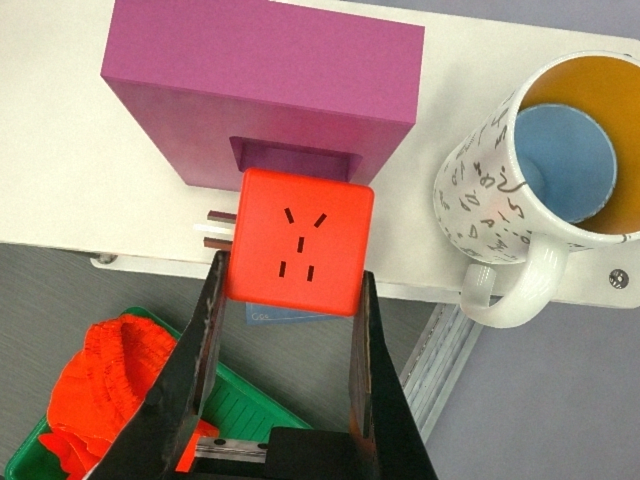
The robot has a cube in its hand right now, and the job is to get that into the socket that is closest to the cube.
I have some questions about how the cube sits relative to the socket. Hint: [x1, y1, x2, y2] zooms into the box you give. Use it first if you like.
[220, 40, 540, 360]
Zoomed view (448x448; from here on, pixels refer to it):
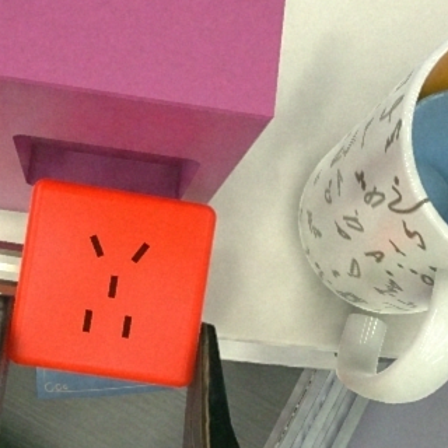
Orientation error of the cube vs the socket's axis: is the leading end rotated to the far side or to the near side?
Near side
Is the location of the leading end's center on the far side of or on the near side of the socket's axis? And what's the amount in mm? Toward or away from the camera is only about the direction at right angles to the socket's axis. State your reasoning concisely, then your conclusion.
Leading end at (124, 201), socket at (104, 174)
Gap along the axis ≈ 8.6 mm
Pushed straight in, it lands at (127, 178)
Its miss has a component of 0.6 px to the far side
Scale that way ≈ 0.8 px/mm
Offset = 0.6 / 0.8 = 0.7 mm
Final answer: Far side, 0.7 mm
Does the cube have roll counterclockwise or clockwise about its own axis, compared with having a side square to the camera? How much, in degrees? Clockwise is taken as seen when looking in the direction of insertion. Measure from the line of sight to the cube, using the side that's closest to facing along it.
Clockwise, 1°
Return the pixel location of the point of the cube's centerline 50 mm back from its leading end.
(103, 336)
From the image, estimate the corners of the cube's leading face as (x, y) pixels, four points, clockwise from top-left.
(37, 175), (216, 204), (191, 221), (50, 198)
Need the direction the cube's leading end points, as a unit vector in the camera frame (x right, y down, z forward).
[0.15, -0.99, 0.02]
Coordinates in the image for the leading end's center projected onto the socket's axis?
(101, 197)
